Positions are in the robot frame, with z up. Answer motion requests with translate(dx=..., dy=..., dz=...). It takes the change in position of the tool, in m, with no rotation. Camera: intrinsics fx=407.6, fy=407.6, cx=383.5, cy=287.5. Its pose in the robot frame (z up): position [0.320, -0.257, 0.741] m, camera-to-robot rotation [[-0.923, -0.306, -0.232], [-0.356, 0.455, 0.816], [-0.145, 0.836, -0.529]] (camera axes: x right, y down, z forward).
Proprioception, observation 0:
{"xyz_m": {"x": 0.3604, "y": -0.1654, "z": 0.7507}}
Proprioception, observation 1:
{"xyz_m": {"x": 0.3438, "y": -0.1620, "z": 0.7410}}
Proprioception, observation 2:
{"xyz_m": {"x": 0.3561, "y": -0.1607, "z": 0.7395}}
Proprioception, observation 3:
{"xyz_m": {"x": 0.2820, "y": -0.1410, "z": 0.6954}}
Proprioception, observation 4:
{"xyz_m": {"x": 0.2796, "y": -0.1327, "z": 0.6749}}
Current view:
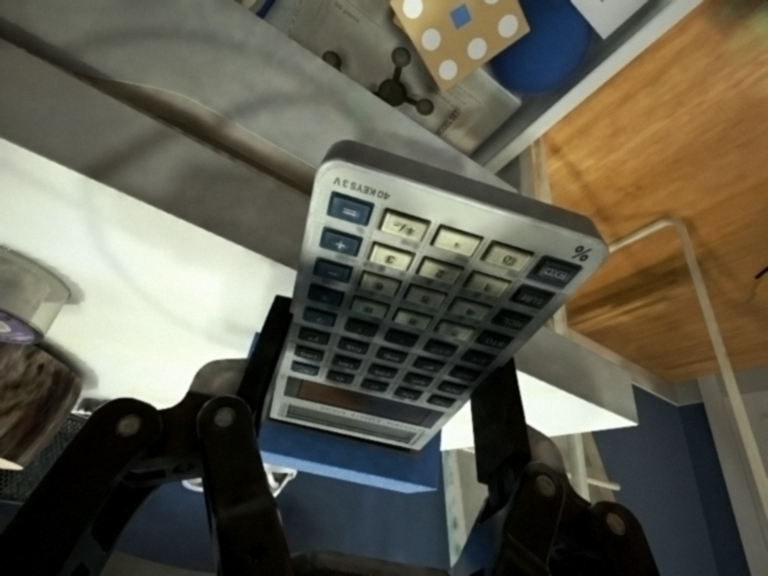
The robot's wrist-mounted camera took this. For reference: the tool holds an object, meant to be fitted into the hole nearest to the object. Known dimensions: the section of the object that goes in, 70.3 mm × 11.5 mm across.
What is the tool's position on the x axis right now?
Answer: 0.2796
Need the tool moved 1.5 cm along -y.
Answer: translate(dx=0.0000, dy=-0.0150, dz=0.0000)
